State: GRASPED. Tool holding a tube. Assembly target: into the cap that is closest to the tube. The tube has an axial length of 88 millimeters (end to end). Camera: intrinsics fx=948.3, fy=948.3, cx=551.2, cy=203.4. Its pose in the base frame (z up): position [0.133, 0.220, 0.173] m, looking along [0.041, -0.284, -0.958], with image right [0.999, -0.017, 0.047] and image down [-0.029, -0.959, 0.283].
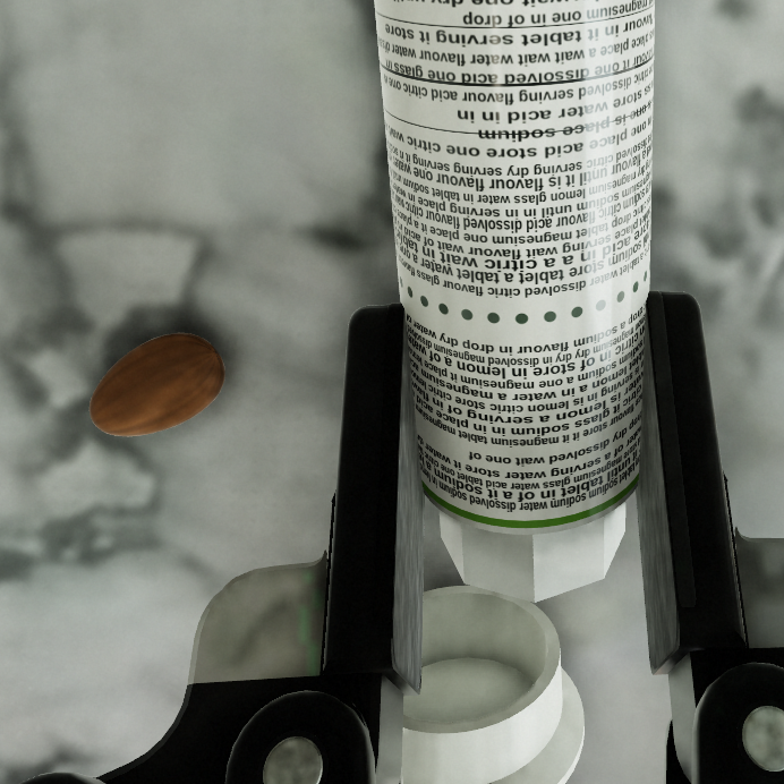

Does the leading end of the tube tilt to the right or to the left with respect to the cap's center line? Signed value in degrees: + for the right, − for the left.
1
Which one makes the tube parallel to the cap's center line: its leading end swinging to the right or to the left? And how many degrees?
left, 1°
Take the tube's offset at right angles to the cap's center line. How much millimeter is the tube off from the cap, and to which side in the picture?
10.8 mm to the right
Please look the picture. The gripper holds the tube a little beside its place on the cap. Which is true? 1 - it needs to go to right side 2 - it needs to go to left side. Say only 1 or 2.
2
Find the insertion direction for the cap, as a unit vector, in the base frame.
[0.00, -1.00, 0.04]
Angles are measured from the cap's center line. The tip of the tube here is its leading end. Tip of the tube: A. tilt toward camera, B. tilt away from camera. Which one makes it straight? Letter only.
A
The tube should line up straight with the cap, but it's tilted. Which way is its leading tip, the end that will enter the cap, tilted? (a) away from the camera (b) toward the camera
a
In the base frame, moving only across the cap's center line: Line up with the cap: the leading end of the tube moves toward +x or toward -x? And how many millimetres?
-x, 11.0 mm
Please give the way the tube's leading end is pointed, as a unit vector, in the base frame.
[0.01, -1.00, -0.08]
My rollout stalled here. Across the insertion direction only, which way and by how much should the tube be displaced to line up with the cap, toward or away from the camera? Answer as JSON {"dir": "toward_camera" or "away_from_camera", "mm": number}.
{"dir": "away_from_camera", "mm": 3.8}
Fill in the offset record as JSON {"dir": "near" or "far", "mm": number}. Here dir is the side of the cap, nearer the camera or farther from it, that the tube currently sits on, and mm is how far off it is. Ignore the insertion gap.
{"dir": "near", "mm": 3.8}
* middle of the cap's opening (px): x=456, y=651
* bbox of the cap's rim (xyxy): [364, 592, 546, 722]
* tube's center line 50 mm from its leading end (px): x=521, y=169
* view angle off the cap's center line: 51°
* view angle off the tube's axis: 50°
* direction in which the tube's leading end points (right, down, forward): [0.02, 0.93, 0.36]
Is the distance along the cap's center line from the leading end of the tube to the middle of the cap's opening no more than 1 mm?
no
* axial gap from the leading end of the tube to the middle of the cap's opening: 20.0 mm
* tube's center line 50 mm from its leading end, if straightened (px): x=523, y=155
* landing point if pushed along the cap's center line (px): x=536, y=665
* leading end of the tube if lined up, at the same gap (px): x=449, y=522
